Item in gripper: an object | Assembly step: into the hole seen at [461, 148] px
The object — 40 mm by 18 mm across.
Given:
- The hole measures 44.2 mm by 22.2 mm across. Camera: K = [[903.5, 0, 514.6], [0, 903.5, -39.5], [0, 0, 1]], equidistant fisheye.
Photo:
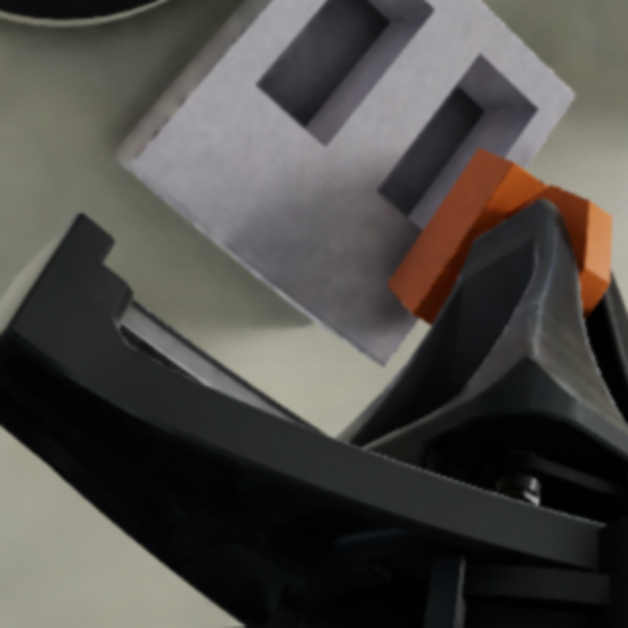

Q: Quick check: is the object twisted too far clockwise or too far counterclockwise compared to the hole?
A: counterclockwise
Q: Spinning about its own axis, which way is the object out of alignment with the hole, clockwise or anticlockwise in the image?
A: It's out anticlockwise.
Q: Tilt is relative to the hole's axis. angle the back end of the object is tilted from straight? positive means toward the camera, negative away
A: +5°
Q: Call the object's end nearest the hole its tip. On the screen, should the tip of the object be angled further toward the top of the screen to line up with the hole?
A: No
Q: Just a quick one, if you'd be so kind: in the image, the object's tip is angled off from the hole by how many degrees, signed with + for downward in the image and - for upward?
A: -9°
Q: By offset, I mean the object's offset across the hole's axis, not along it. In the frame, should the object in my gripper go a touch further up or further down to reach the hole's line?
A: up
